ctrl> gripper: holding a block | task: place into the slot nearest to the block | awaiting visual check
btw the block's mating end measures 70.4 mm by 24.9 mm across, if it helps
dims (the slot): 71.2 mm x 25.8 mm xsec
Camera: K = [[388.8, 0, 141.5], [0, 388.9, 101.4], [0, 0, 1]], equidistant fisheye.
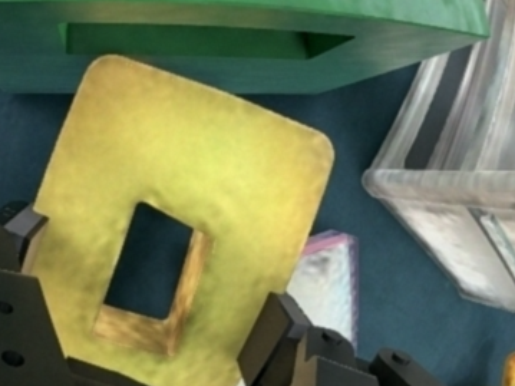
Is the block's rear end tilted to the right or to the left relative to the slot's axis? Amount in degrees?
left, 20.4°

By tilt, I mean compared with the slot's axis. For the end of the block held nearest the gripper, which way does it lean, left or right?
left

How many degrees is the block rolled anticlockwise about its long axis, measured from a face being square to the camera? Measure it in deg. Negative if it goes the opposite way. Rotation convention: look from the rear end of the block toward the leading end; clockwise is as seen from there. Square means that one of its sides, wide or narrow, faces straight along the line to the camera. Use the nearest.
-8.8

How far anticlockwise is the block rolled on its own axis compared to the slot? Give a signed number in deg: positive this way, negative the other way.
5.3

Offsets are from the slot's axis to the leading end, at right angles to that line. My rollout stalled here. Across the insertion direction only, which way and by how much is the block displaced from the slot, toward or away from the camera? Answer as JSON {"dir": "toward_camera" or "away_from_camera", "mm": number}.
{"dir": "away_from_camera", "mm": 15}

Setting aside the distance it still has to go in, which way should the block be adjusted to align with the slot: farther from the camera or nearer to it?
Nearer

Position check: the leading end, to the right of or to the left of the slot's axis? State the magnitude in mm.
0 mm
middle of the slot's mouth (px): [209, 43]
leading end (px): [214, 95]
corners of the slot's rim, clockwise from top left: [57, 22], [358, 36], [308, 60], [66, 54]
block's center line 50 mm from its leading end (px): [154, 263]
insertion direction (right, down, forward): [-0.02, -0.99, 0.14]
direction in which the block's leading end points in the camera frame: [0.33, -0.94, 0.09]
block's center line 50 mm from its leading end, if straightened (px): [216, 273]
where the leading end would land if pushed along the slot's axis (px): [212, 58]
